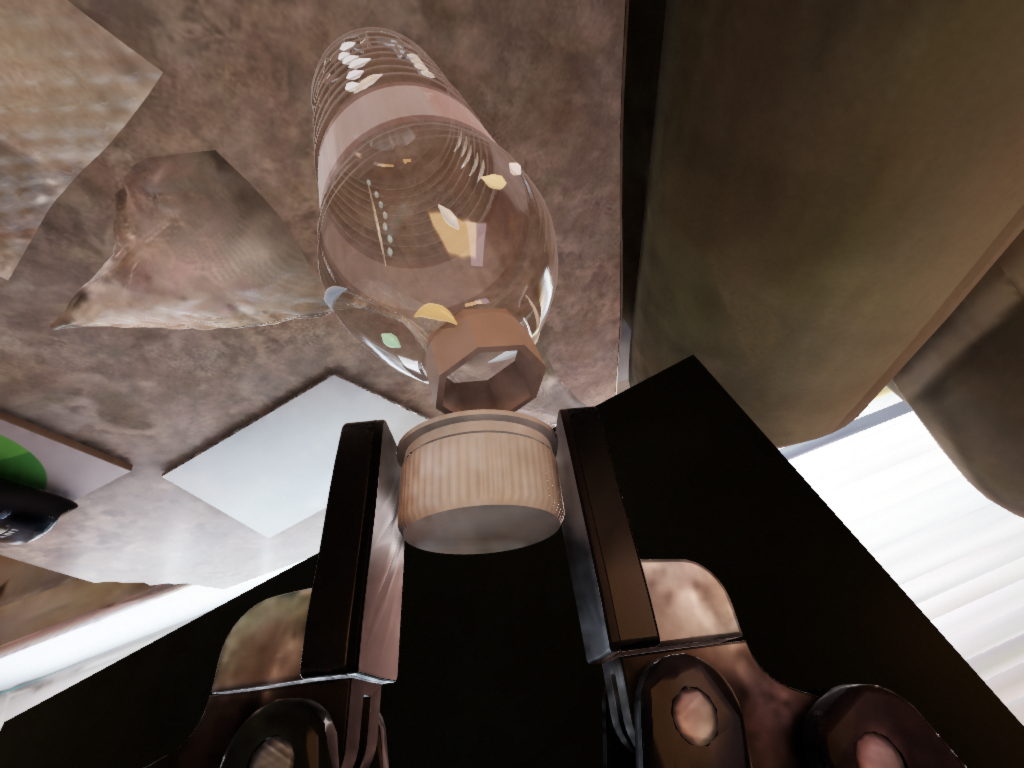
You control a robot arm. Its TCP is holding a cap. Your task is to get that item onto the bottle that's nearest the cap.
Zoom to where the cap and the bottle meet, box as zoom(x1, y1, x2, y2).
zoom(330, 270, 620, 560)
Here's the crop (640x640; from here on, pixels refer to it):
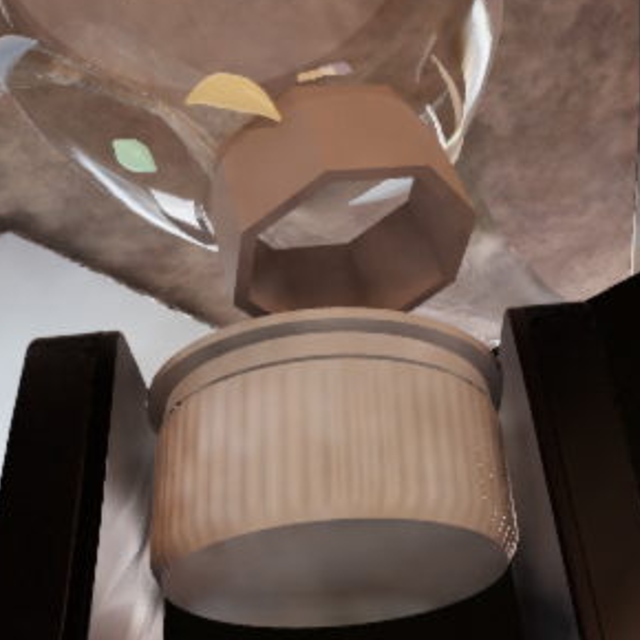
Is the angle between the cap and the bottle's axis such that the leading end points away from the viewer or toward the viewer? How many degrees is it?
Toward, 4 degrees
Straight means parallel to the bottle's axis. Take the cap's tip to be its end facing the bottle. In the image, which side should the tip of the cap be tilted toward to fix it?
Left
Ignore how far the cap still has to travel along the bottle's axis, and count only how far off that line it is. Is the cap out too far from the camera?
Yes
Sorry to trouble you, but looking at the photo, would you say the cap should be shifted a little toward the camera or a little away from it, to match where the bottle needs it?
toward
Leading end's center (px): [329, 399]
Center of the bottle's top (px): [356, 259]
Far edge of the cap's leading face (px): [360, 466]
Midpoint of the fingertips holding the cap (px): [326, 372]
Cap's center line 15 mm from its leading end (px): [337, 572]
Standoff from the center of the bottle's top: 12.4 mm
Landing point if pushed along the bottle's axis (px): [295, 294]
